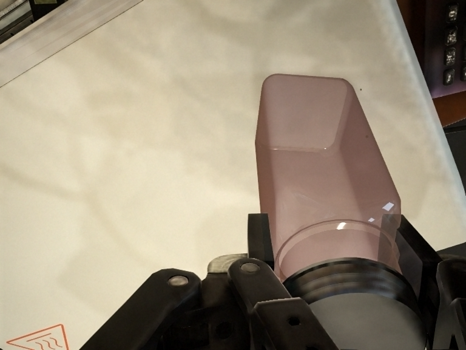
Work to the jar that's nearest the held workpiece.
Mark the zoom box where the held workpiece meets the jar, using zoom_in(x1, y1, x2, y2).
zoom_in(180, 70, 460, 350)
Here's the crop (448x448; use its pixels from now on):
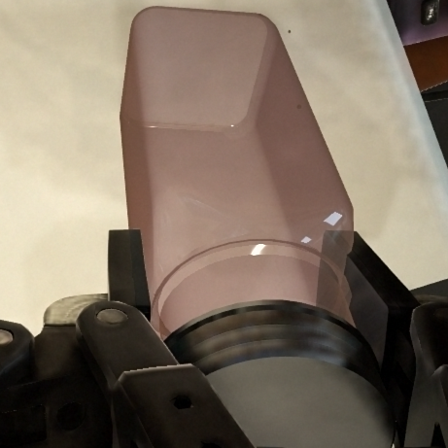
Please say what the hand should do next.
Swing the held workpiece's rear end 2° to the left and 8° further from the camera, pivoting on its leading end. Move the held workpiece 2 mm to the right. Then push it straight on.
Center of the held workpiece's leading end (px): x=257, y=390
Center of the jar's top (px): x=262, y=363
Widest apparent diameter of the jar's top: 198 px
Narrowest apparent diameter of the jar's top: 120 px
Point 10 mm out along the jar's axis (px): x=270, y=409
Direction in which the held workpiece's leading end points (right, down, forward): [0.03, -0.51, 0.86]
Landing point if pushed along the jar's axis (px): x=252, y=366
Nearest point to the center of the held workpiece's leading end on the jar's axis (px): x=266, y=388
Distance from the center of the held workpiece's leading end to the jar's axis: 2 mm
